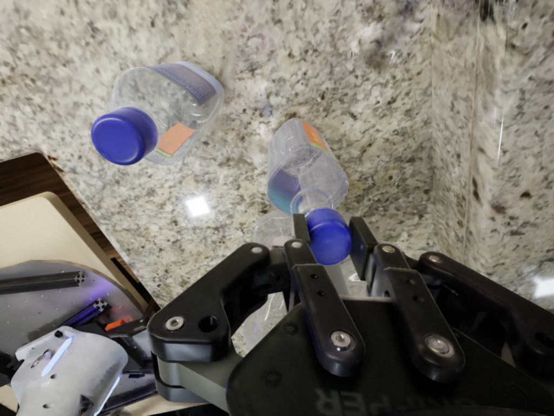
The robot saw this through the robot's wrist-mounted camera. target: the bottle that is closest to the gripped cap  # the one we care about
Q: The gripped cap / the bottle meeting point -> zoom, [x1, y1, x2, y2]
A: [290, 180, 390, 280]
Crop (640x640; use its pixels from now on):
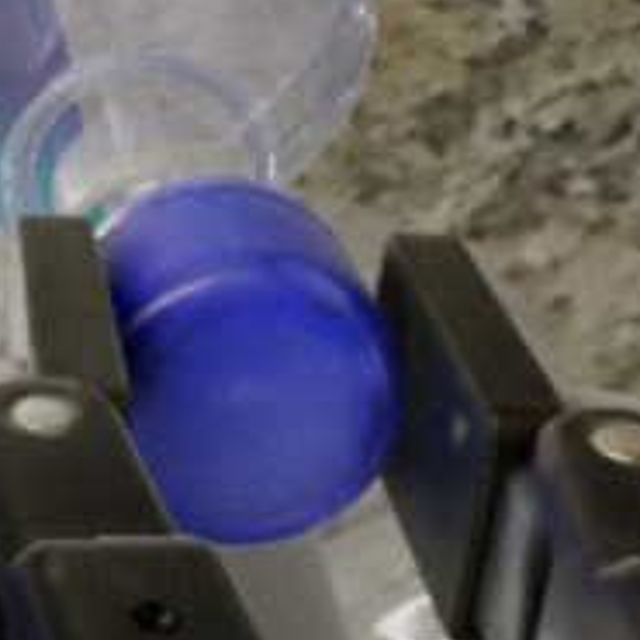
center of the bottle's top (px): (163,263)
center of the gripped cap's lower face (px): (208,317)
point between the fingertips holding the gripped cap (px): (221,317)
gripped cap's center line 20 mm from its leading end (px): (240,399)
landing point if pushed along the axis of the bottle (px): (190,255)
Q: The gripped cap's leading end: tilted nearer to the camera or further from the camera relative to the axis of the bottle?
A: further
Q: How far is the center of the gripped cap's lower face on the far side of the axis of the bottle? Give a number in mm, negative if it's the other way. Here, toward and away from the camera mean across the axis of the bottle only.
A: -0.1
